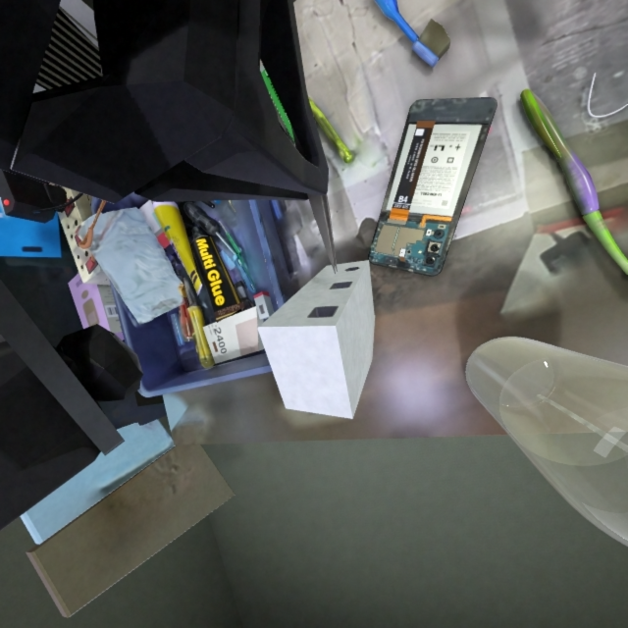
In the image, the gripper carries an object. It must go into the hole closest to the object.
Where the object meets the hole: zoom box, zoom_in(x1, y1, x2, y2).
zoom_in(290, 220, 390, 320)
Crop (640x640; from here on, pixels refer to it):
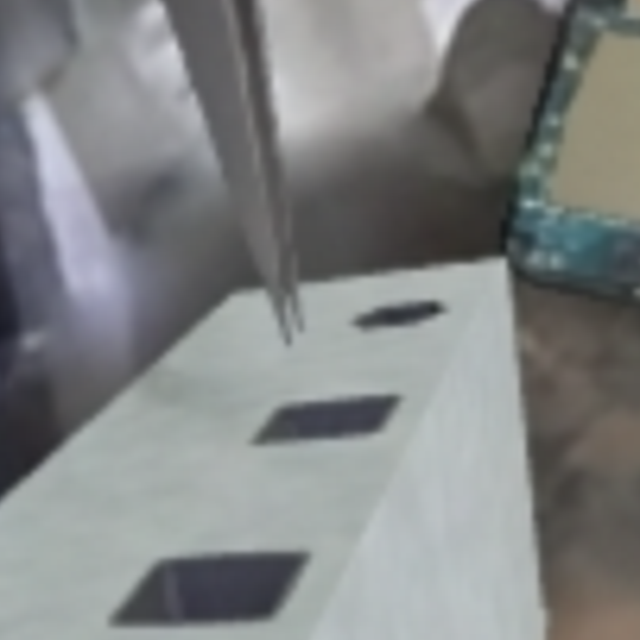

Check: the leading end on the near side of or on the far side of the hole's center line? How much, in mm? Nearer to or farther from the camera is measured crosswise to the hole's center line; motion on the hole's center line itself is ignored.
Unclear from this view: probably between 10.0 mm to the near side and 0.0 mm. I'd look again from closer, or from another side.

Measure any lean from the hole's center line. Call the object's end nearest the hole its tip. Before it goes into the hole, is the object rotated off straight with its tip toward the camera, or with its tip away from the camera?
It's rotated with its tip away from the camera.

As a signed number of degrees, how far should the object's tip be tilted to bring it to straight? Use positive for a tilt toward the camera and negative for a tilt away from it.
+10°

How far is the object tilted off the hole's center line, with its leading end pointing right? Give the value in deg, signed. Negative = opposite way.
4

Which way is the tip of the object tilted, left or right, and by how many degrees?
Right, 4 degrees

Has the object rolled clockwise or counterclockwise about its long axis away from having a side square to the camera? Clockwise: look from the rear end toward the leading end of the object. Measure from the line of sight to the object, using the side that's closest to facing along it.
Clockwise

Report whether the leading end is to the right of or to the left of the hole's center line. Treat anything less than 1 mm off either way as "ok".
Left

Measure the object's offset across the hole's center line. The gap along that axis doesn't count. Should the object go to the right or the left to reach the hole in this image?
The right

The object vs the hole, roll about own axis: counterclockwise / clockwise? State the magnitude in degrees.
Unclear from this view: somewhere between 47 degrees clockwise and 7 degrees clockwise. I'd look again from closer, or from another side.
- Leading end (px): (295, 339)
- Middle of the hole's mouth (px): (327, 418)
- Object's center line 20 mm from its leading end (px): (251, 158)
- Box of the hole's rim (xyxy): [253, 394, 398, 443]
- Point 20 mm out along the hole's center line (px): (298, 238)
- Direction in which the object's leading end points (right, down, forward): [0.27, 0.80, 0.54]
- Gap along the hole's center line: 9.8 mm
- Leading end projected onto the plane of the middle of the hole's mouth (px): (309, 425)
